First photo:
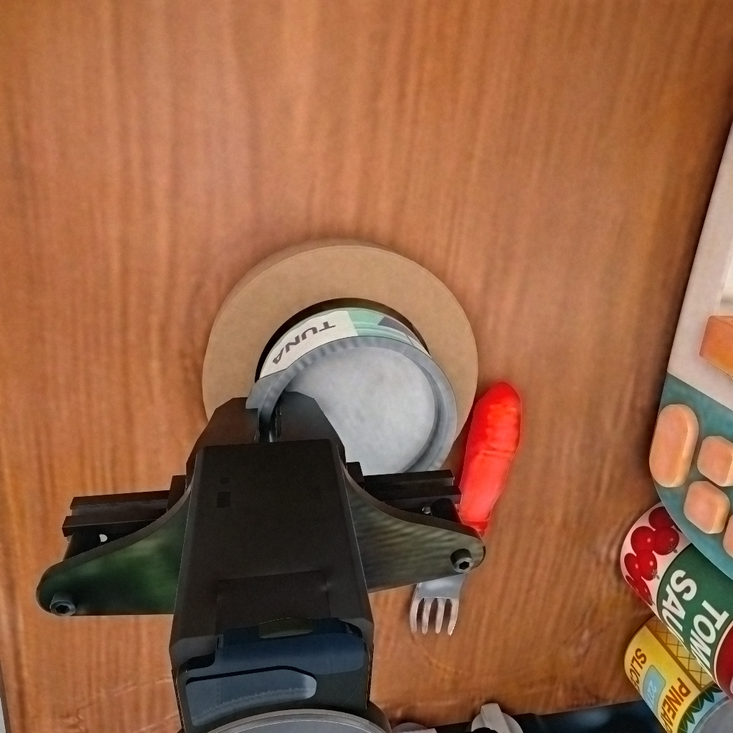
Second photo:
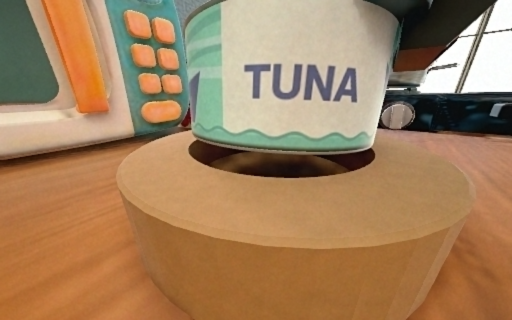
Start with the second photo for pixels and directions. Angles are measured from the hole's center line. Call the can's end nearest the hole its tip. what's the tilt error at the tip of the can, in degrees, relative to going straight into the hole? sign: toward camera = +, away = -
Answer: +3°

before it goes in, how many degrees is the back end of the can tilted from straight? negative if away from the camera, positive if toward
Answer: -3°

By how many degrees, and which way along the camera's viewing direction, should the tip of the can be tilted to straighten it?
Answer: 3° away from the camera
